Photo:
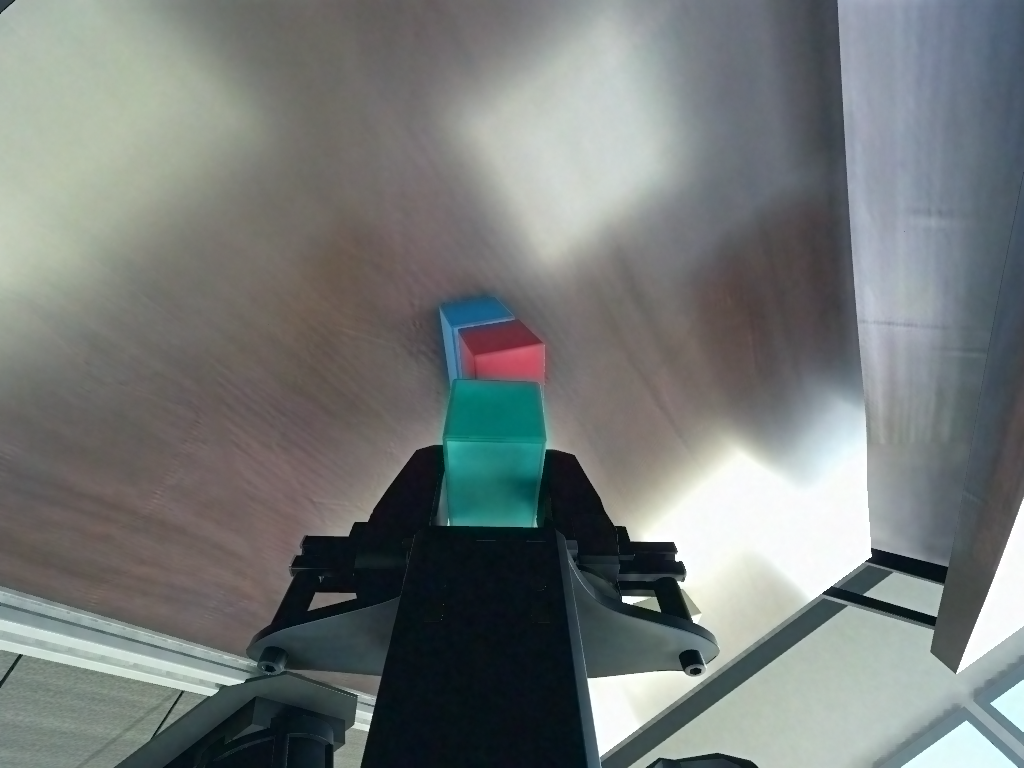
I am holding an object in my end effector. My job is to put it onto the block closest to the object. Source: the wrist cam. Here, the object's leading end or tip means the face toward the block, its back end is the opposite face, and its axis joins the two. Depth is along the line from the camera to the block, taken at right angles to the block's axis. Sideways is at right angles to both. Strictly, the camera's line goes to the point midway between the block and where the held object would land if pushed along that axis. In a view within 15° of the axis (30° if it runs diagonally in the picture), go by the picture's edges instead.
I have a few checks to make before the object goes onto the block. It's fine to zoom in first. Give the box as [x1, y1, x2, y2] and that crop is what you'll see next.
[310, 280, 600, 570]
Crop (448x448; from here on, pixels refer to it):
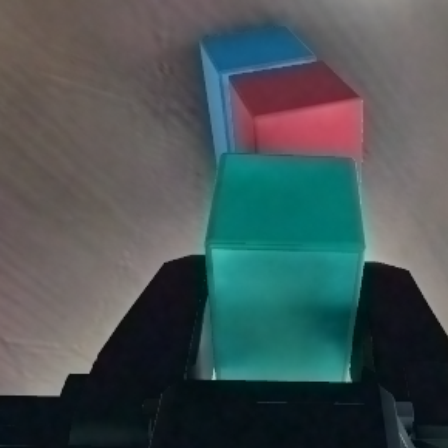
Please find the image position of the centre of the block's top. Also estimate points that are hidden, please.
(313, 207)
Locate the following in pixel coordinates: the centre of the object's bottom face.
(285, 248)
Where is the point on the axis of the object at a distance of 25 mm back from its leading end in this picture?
(282, 334)
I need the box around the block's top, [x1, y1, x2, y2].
[253, 97, 366, 305]
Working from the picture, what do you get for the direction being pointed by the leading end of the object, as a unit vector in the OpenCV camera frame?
[-0.01, -0.63, 0.78]
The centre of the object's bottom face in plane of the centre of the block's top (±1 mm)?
no
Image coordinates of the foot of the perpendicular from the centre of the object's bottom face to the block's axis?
(333, 239)
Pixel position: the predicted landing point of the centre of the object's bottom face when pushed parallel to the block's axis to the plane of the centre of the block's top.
(268, 216)
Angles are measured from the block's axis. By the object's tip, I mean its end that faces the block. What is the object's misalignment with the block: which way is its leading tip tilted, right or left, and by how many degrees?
Right, 20.8 degrees
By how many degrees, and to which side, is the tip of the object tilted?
20.8° to the right
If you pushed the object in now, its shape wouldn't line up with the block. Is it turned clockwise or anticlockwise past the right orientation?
It's turned clockwise past it.
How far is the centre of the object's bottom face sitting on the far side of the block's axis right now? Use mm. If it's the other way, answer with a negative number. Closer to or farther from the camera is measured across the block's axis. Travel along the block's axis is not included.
-5.2
